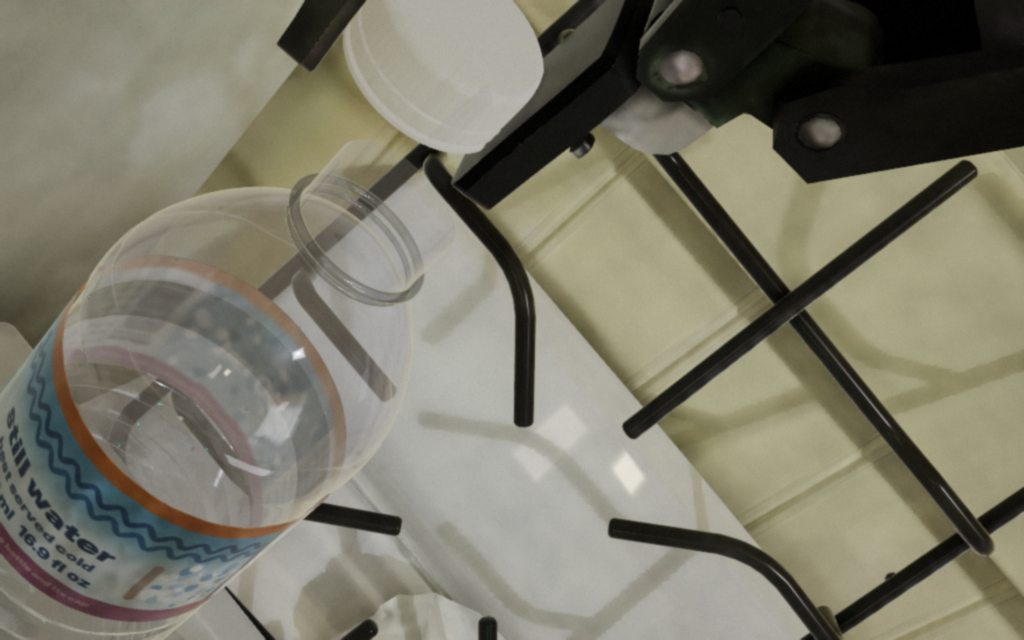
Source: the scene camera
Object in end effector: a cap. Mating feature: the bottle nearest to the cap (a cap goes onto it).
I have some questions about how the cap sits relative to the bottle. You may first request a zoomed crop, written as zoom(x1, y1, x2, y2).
zoom(190, 40, 640, 490)
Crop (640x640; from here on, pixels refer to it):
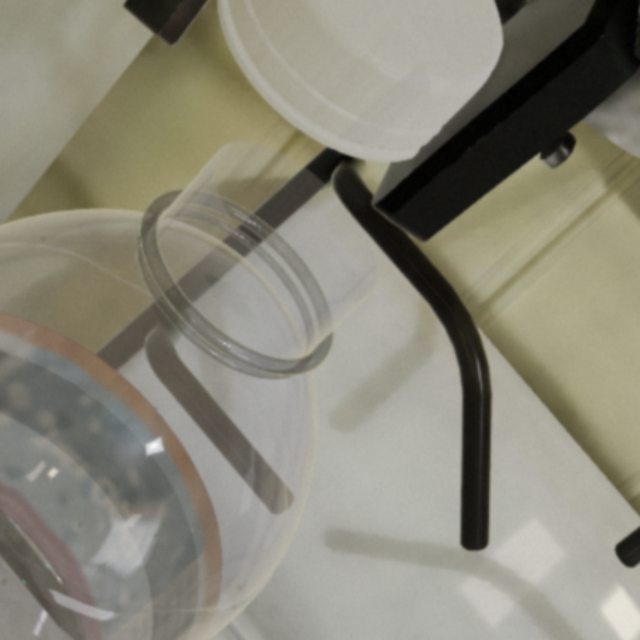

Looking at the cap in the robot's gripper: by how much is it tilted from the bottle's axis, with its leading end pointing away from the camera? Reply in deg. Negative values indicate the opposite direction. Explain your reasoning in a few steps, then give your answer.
If it were straight, the cap would be seen about 69° from end-on
It's seen about 53° from end-on
Its upper end leans 69 - 53 = 16° towards the camera, so its leading end points away from the camera
=> 16

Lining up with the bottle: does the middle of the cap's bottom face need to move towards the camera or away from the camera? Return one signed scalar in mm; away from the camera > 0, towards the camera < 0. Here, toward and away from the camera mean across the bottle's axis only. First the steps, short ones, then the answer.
Leading end at (337, 51), bottle at (245, 275)
Gap along the axis ≈ 30.8 mm
Pushed straight on, it lands at (175, 232)
Its miss has a component of 14.5 px towards the camera
Scale that way ≈ 4.28 px/mm
Offset = 14.5 / 4.28 = 3.4 mm
=> 3.4

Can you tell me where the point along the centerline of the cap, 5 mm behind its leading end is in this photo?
(361, 22)

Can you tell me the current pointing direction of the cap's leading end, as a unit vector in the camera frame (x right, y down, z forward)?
[-0.58, 0.45, 0.68]

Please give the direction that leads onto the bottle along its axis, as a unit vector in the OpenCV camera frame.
[-0.67, 0.58, 0.47]

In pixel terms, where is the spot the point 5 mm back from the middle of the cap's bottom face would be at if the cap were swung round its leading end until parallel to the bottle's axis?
(366, 18)

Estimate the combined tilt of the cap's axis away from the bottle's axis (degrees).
16°
